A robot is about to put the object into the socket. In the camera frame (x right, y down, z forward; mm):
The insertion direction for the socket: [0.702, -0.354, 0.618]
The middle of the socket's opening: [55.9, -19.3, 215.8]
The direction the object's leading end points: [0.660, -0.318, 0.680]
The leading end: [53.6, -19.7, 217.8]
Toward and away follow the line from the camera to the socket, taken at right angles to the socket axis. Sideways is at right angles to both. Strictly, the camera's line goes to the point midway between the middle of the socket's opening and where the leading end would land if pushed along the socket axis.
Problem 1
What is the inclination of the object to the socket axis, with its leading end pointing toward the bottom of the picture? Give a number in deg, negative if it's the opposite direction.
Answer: 0.5
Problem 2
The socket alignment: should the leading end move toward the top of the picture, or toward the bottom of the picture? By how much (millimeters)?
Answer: down, 1.6 mm
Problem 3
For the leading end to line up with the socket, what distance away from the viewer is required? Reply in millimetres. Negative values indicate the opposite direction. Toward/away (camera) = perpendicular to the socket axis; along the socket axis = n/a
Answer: -2.6
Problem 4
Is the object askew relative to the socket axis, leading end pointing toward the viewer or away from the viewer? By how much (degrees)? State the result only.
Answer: away, 4.7°
